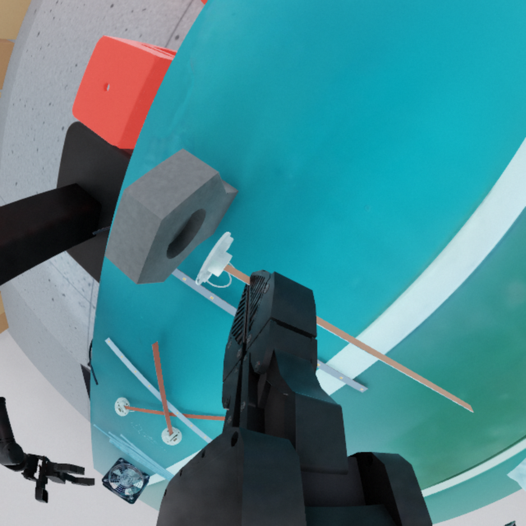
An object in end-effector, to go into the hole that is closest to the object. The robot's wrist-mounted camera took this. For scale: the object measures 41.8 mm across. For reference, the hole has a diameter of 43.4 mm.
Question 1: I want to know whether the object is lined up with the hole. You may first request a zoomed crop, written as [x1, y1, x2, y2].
[120, 200, 440, 520]
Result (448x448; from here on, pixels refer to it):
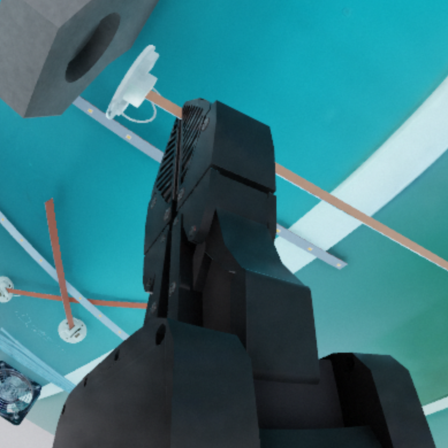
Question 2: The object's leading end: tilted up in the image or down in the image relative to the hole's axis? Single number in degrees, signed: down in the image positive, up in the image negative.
5.1
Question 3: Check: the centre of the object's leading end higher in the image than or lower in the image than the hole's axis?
Lower
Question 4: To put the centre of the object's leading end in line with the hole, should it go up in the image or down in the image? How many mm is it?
Up, 2 mm
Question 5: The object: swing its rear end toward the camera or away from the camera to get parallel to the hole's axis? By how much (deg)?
Toward, 2.5°
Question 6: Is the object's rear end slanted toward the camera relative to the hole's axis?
No
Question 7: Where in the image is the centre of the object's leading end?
[128, 80]
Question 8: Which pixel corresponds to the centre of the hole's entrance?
[93, 48]
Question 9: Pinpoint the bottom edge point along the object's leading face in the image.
[106, 117]
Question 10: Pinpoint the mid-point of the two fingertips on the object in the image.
[204, 121]
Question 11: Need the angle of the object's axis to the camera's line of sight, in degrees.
82.7°
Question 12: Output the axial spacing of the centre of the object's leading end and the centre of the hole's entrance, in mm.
25 mm
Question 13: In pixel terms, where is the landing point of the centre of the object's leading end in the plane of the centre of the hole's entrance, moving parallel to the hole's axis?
[89, 51]
